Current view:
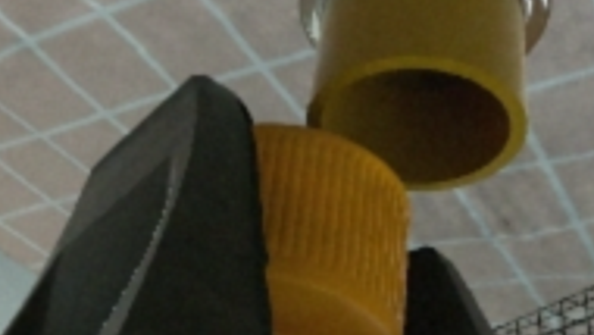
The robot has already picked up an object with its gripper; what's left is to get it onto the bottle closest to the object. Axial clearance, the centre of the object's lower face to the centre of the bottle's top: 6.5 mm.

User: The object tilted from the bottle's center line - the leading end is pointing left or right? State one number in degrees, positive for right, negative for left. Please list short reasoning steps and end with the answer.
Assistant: Leading end at (283, 208)
10 mm back along its center line: (274, 275)
If it were straight, that would be at (272, 280)
The difference has a component of 1.6 px right
At about 8.52 px/mm, that's 1.6 / 8.52 = 0.2 mm
Its back end leans asin(0.2 / 10) = 1° that way, so its leading end points left
=> -1
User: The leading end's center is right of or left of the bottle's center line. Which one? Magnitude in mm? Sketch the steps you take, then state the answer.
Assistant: Leading end at (283, 208), bottle at (413, 131)
Gap along the axis ≈ 6.5 mm
Pushed straight on, it lands at (289, 165)
Its miss has a component of 119.9 px left
Scale that way ≈ 8.25 px/mm
Offset = 119.9 / 8.25 = 14.5 mm
=> left, 14.5 mm
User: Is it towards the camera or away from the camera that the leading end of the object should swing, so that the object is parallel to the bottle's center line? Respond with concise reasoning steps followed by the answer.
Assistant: If it were straight, the object would be seen about 58° from end-on
It's seen about 52° from end-on
Its back end leans 58 - 52 = 6° towards the camera, so its leading end points away from the camera
=> towards
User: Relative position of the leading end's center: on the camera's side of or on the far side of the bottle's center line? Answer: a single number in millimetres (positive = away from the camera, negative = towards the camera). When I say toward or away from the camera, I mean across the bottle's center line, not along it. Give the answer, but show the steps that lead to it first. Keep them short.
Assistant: Leading end at (283, 208), bottle at (413, 131)
Gap along the axis ≈ 6.5 mm
Pushed straight on, it lands at (289, 165)
Its miss has a component of 46.2 px away from the camera
Scale that way ≈ 4.87 px/mm
Offset = 46.2 / 4.87 = 9.5 mm
=> 9.5
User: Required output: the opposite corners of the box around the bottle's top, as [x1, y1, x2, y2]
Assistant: [306, 56, 526, 191]
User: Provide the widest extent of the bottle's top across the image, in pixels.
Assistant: 221 px
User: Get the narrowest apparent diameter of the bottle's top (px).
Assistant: 135 px
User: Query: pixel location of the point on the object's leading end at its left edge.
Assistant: (159, 197)
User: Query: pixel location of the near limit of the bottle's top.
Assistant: (429, 56)
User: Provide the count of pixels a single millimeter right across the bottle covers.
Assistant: 8.7
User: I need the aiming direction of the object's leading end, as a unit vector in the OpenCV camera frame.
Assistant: [0.13, -0.79, 0.60]
